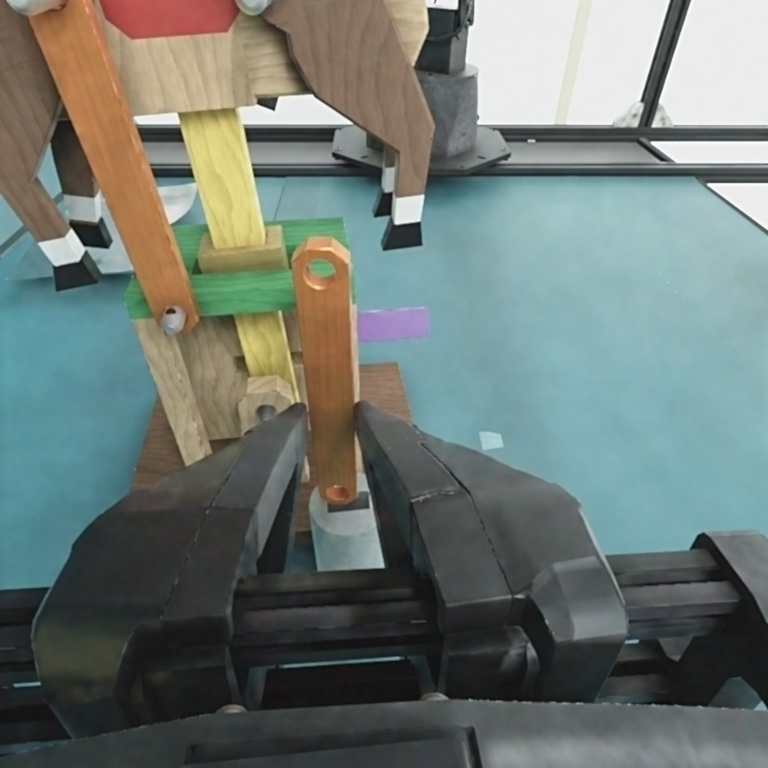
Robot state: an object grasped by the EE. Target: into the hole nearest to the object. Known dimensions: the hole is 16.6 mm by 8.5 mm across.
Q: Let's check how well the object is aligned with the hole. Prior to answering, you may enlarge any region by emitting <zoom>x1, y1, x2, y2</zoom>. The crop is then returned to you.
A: <zoom>260, 360, 430, 530</zoom>
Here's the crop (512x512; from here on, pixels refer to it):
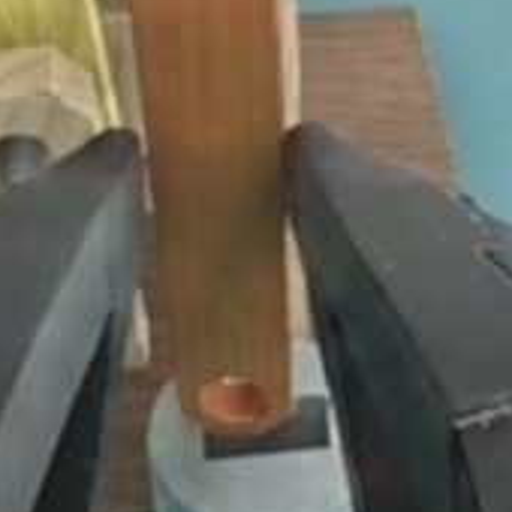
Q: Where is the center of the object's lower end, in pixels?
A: [239, 415]
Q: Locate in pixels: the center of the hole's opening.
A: [264, 426]
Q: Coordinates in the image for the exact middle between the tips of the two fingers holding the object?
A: [215, 125]
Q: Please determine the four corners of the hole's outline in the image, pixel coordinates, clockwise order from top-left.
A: [197, 406], [326, 393], [333, 448], [200, 461]
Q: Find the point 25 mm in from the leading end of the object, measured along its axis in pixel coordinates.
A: [229, 285]
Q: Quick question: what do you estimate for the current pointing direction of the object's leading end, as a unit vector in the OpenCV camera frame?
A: [-0.01, 0.74, 0.67]
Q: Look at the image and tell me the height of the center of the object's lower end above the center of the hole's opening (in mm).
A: 3.2 mm
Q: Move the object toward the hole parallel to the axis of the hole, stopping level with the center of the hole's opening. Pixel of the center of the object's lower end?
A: [240, 431]
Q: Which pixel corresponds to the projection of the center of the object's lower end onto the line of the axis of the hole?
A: [263, 411]
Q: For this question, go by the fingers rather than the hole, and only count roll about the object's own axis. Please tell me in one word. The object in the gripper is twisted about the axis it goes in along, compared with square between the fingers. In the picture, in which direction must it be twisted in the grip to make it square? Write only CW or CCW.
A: CCW
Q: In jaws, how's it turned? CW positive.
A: +5°
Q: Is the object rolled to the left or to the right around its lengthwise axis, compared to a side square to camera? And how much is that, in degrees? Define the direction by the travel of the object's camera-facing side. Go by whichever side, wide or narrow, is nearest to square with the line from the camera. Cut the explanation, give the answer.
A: left, 8°
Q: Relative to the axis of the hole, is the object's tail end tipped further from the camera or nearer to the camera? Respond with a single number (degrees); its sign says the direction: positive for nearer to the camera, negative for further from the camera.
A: 1
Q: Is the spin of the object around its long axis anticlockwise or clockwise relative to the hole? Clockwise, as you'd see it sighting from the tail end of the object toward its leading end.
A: clockwise
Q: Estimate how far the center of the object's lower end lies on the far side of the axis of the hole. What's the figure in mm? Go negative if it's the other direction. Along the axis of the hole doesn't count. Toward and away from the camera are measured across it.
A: -0.3
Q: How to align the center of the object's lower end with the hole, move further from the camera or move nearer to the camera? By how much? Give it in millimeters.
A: further, 0.3 mm
